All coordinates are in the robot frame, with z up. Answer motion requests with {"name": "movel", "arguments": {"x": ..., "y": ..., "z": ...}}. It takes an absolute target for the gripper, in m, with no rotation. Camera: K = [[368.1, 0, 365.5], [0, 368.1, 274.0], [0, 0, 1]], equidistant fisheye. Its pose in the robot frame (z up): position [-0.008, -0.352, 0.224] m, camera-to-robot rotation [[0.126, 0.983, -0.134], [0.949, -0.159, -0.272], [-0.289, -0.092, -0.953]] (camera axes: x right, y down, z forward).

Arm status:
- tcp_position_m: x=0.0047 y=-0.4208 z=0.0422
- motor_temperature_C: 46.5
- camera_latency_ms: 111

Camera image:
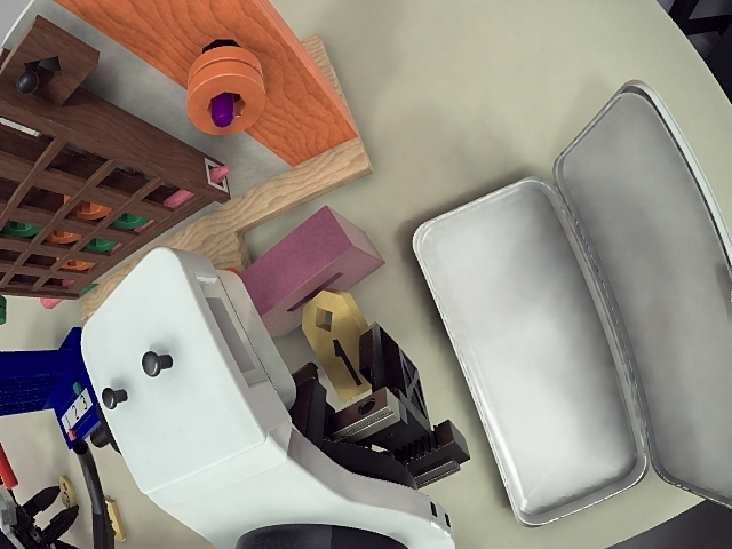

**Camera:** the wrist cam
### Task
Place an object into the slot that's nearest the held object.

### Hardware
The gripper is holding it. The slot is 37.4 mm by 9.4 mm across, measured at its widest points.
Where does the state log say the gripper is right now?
x=0.0047 y=-0.4208 z=0.0422
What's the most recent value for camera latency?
111 ms
